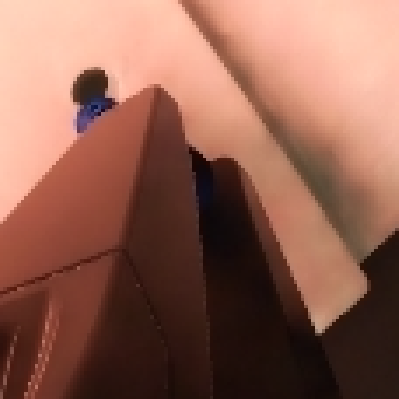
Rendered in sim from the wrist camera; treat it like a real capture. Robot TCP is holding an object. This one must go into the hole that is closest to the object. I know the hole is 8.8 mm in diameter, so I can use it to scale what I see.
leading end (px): [98, 118]
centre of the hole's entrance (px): [96, 92]
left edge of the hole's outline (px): [72, 92]
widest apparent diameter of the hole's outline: 49 px
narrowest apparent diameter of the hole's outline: 47 px
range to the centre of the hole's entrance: 11.4 cm
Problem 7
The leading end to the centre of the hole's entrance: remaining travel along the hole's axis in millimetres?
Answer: Can't tell exactly when looking along the axis: about 5 to 17 mm. A look from the side would help.
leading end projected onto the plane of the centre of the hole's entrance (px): [87, 105]
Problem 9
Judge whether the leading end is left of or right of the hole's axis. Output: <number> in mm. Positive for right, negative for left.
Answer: -2
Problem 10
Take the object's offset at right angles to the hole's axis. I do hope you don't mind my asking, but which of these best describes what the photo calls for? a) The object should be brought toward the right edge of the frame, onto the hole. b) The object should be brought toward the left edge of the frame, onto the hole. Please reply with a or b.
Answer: a
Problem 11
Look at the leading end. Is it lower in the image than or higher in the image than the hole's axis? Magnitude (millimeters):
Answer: lower, 2 mm
